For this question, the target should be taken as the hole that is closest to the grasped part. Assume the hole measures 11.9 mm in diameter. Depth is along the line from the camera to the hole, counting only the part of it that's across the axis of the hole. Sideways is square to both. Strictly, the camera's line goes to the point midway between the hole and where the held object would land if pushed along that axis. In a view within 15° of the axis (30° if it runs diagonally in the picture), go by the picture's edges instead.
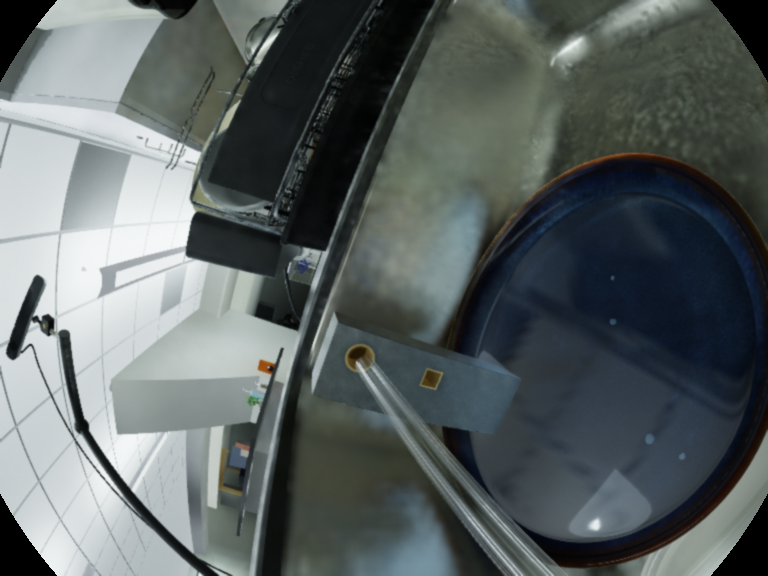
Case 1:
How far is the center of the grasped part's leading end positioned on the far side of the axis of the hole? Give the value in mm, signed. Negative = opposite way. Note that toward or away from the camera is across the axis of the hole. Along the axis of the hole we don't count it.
-3.2

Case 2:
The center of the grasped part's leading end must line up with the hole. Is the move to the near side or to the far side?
Far side

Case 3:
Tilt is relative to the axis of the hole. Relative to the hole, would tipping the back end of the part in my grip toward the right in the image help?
No

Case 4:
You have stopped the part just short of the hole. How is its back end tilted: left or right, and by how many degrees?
Right, 5°

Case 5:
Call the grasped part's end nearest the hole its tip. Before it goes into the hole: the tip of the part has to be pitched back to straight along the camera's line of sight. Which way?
Away from the lens

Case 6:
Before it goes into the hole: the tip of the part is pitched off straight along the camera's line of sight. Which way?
Toward the lens

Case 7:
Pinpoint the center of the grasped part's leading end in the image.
(364, 364)

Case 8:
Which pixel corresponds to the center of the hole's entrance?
(360, 358)

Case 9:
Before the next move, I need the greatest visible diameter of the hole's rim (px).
25

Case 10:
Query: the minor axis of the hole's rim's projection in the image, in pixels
24

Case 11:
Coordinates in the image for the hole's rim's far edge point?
(364, 369)

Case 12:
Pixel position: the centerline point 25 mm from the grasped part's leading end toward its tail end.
(385, 393)

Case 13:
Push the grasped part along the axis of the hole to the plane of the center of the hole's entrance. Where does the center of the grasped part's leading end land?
(358, 351)

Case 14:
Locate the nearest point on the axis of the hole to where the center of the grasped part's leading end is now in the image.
(366, 371)

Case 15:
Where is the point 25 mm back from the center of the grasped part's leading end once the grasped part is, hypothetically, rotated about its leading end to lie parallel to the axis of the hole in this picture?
(376, 389)
